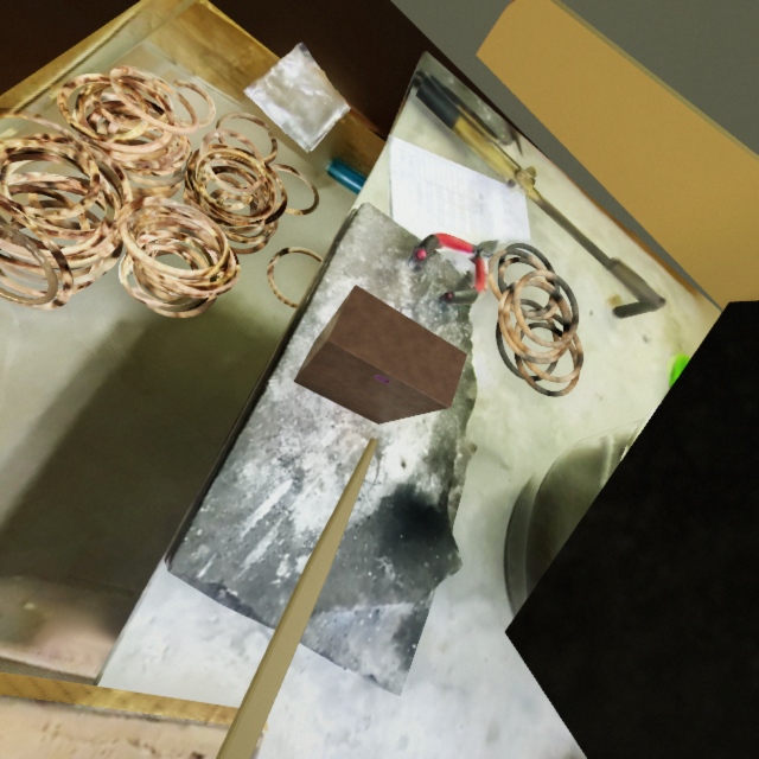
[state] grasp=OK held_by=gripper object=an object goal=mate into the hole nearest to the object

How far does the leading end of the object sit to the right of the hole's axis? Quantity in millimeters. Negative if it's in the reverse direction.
+5
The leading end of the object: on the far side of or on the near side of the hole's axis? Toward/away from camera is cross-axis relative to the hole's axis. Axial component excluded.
near side
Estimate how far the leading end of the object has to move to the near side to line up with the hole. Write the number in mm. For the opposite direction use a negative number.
-4
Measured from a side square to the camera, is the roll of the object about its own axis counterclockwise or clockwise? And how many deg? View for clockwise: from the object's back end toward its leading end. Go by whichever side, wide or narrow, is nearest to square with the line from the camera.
Unclear from this view: somewhere between 58° clockwise and 14° clockwise. I'd look again from closer, or from another side.
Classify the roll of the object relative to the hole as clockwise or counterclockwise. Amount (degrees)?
Can't tell exactly from this view: somewhere between 13° clockwise and 31° counterclockwise. A closer look or another angle would help.
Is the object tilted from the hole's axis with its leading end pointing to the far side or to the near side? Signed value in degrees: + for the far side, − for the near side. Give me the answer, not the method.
+4
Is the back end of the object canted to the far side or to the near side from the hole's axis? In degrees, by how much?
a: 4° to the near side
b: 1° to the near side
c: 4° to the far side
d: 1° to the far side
a
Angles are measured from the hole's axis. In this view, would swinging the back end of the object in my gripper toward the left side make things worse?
Yes
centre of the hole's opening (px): [382, 379]
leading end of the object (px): [374, 439]
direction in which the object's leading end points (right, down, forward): [0.39, -0.82, 0.42]
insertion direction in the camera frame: [0.36, -0.86, 0.36]
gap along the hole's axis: 23 mm
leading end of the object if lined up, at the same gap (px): [359, 435]
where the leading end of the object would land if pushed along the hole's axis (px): [397, 381]
